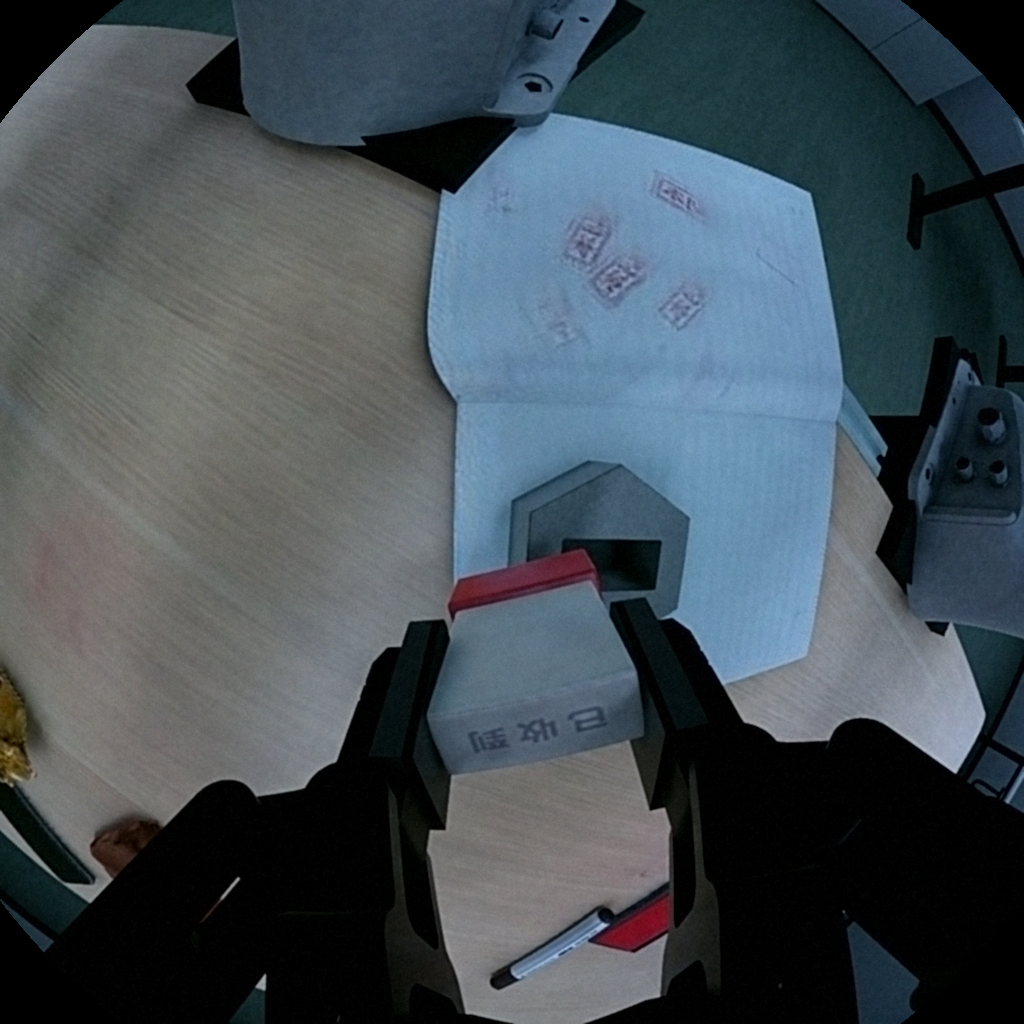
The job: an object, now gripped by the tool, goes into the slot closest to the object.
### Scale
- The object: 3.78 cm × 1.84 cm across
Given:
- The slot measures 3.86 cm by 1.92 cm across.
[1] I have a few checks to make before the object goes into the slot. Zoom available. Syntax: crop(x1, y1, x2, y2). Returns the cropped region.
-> crop(200, 360, 760, 920)
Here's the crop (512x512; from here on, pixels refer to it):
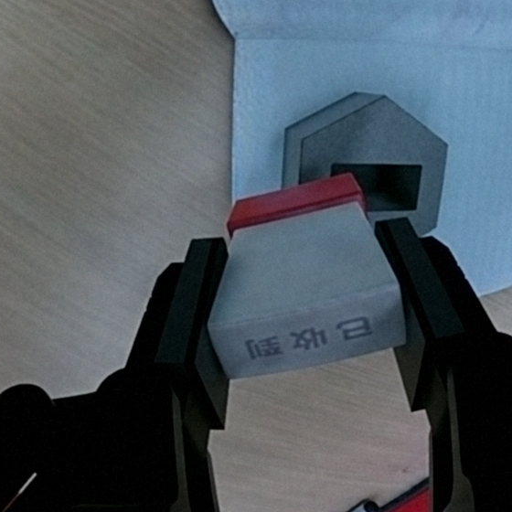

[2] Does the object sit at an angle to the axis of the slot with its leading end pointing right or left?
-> Right

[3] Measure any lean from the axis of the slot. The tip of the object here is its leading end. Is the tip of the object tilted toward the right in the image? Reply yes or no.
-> yes

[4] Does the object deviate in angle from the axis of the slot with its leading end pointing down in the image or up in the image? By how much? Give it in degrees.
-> Up, 1°

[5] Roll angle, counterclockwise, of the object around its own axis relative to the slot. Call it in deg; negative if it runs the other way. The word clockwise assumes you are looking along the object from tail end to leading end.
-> 18

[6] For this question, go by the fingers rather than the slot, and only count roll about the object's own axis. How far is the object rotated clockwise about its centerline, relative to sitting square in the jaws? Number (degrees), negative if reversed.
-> -8

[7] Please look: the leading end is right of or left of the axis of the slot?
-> Left

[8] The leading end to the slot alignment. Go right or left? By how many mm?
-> Right, 35 mm

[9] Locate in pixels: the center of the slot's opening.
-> (376, 188)

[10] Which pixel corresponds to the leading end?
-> (299, 212)

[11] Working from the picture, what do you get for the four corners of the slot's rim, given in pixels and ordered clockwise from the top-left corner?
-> (331, 163), (422, 164), (416, 210), (327, 212)

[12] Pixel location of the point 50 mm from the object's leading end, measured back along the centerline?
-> (305, 295)

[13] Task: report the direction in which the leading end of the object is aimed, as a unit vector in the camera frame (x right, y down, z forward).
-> [0.01, -0.17, 0.99]

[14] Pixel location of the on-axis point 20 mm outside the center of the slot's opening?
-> (399, 203)

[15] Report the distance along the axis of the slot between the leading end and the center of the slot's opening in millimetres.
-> 20 mm

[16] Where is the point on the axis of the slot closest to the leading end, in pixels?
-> (398, 202)

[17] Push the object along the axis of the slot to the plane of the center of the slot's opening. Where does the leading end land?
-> (287, 195)
